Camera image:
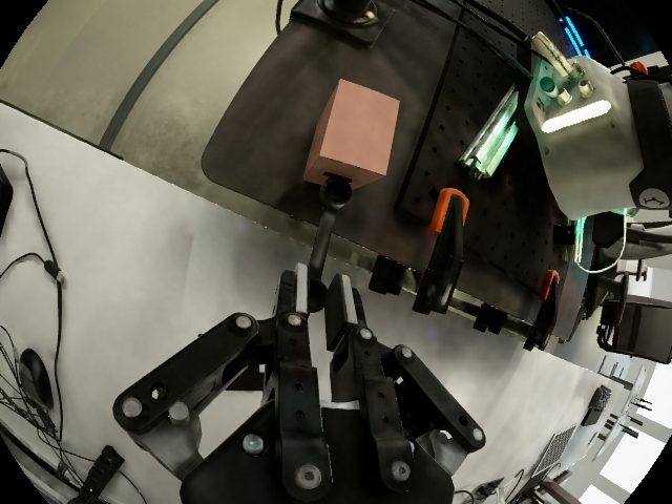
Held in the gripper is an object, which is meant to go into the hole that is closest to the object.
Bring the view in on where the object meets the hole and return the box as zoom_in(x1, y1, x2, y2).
zoom_in(260, 140, 400, 280)
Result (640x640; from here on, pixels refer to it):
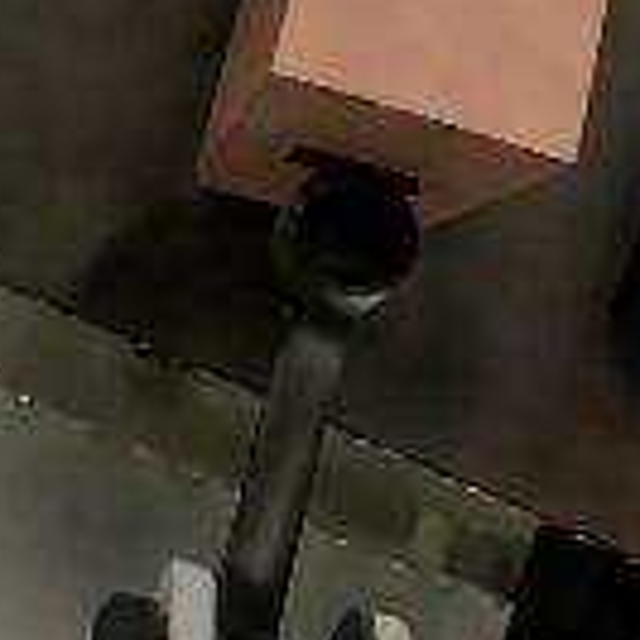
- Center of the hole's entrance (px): (360, 171)
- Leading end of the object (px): (358, 181)
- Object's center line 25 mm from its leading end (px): (320, 345)
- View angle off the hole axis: 75.9 degrees
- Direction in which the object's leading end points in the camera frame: [0.21, -0.96, 0.21]
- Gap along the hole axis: 0.0015 m
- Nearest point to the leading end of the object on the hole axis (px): (358, 181)
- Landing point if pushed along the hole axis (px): (361, 171)

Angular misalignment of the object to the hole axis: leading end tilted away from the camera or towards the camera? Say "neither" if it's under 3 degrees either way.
Away

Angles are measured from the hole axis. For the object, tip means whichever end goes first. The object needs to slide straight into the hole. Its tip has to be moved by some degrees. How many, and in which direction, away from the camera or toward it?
13.8 degrees, toward the camera.

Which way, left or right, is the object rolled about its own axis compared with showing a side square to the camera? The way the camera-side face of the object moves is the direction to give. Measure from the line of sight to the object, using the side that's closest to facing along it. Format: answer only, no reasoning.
Right

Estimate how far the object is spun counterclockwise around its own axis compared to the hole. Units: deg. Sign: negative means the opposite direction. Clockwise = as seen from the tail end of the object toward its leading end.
-2.2

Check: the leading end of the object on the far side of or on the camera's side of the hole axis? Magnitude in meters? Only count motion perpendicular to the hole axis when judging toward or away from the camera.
Unclear from this view: somewhere between 0.0050 m to the camera's side and 0.0070 m to the far side. A closer look or another angle would help.
